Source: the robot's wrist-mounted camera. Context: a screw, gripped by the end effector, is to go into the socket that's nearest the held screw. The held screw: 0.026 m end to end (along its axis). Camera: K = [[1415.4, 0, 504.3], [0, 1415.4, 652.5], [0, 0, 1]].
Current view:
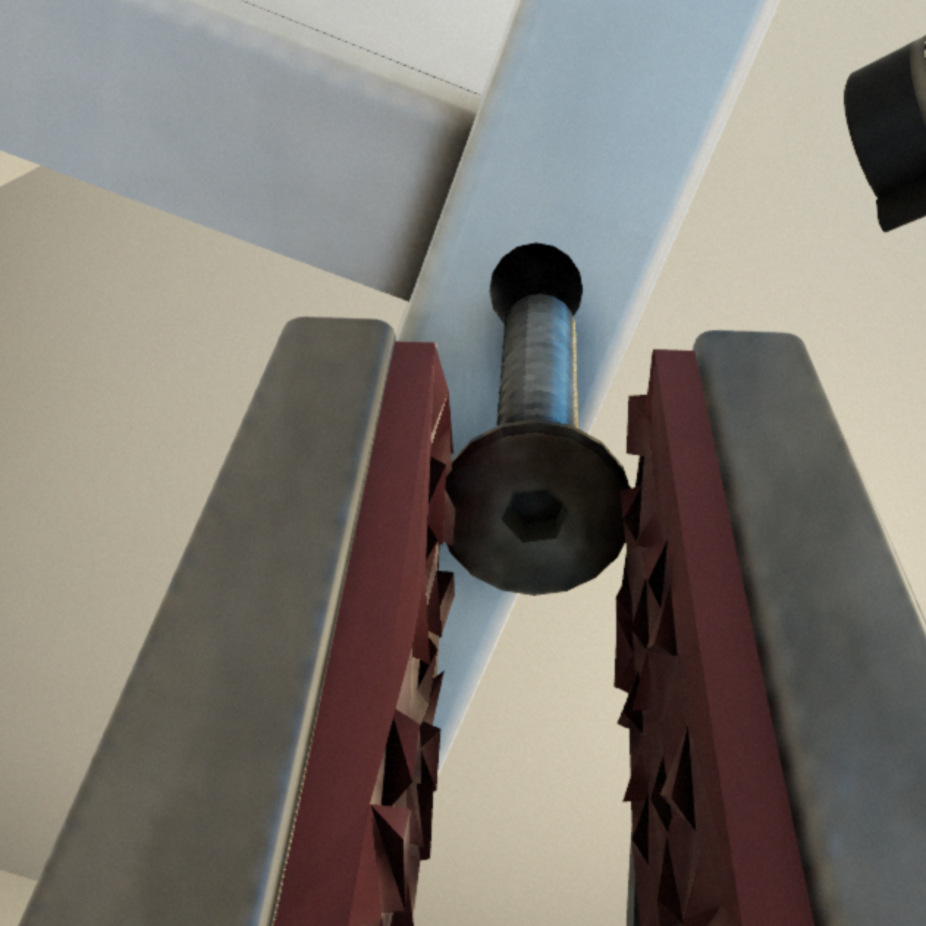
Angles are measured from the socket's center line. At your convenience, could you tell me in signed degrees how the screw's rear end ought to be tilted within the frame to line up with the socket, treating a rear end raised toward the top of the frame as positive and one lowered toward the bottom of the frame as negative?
+6.3°
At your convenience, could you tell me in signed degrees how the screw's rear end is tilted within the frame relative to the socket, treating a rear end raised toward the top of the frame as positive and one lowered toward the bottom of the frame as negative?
-6.3°
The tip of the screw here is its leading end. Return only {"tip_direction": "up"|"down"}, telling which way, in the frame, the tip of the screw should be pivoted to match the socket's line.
{"tip_direction": "down"}
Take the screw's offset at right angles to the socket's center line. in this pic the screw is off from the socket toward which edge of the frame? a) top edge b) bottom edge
b
